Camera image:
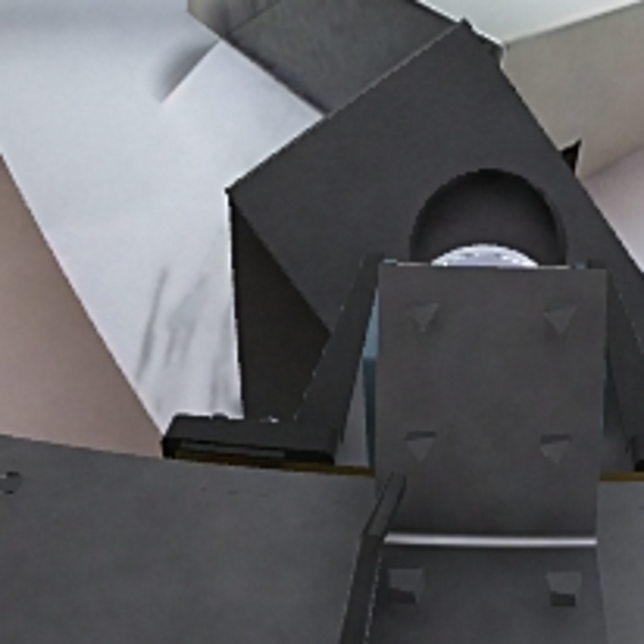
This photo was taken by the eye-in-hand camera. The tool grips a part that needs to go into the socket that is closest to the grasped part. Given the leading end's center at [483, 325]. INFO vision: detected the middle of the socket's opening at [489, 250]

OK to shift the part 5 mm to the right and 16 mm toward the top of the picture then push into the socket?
No. Tilt the part's back end 11° to the right, pivoting on its leading end. Then make that move, and guide it straight in.
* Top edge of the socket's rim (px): [489, 169]
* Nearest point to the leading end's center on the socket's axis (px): [504, 259]
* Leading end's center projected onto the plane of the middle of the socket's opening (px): [469, 311]
